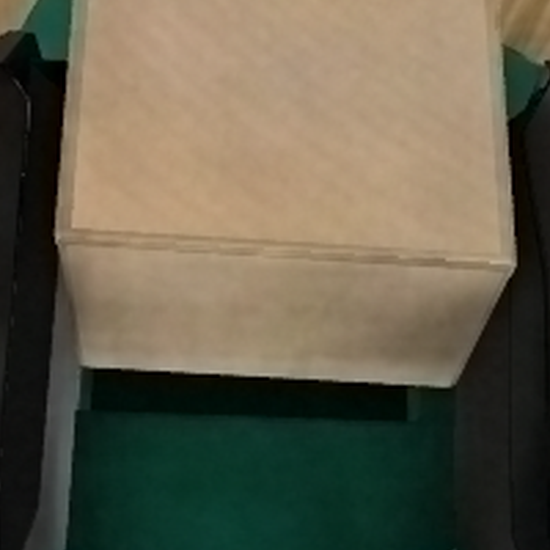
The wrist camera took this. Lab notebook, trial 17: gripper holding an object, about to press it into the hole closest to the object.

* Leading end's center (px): (269, 205)
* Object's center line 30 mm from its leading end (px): (295, 45)
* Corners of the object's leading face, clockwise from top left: (100, 39), (446, 57), (458, 390), (72, 368)
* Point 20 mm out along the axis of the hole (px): (239, 172)
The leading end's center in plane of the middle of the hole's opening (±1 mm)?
No
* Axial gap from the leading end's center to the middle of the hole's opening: 19 mm
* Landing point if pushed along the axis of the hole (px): (271, 279)
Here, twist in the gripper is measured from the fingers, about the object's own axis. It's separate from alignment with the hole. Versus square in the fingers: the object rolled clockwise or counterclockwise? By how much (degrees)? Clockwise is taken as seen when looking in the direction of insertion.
0°
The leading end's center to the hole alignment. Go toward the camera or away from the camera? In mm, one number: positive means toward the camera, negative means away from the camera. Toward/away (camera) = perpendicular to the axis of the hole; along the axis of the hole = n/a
-3
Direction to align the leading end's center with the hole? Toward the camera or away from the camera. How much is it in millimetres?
Away, 3 mm
